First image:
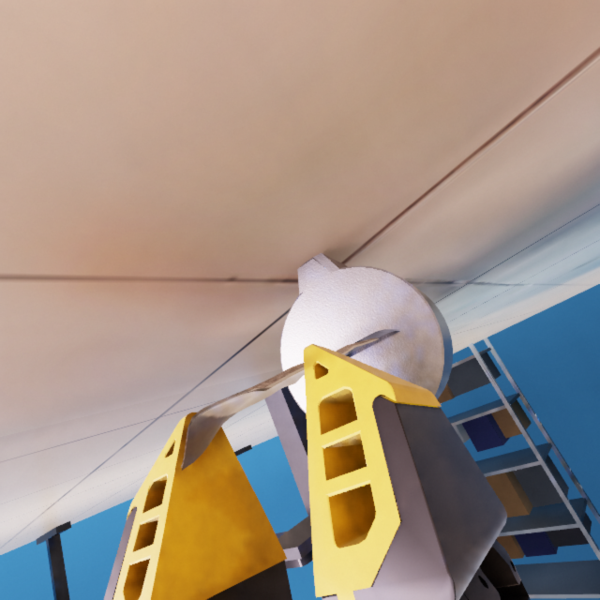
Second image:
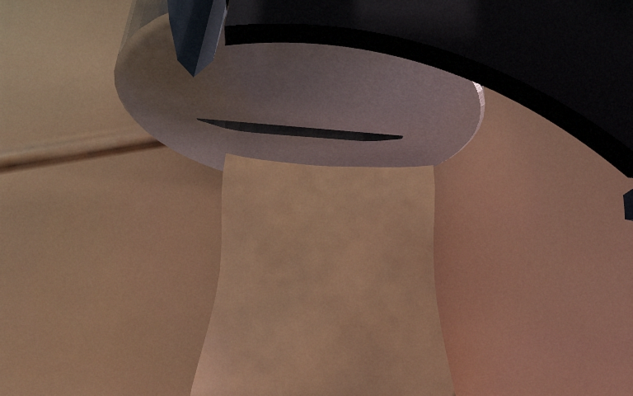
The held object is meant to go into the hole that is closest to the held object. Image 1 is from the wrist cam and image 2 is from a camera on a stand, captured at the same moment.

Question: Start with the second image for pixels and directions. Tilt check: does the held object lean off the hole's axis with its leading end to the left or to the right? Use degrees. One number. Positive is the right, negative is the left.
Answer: -0.4

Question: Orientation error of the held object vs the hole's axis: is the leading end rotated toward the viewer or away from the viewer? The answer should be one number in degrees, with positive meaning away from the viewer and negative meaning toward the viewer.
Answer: 8.4

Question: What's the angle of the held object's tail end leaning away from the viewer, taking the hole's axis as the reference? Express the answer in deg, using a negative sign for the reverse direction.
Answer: -8.4
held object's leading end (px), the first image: (333, 358)
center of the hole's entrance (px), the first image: (352, 350)
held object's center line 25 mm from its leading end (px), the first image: (315, 367)
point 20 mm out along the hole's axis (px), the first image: (338, 350)
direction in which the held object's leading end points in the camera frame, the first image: [0.43, -0.02, 0.90]
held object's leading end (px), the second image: (329, 161)
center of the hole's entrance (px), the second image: (300, 131)
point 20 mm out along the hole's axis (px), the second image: (294, 198)
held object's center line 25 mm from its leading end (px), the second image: (325, 247)
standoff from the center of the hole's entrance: 8.6 mm
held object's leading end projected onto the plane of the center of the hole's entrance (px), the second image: (331, 133)
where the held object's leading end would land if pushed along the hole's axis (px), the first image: (339, 357)
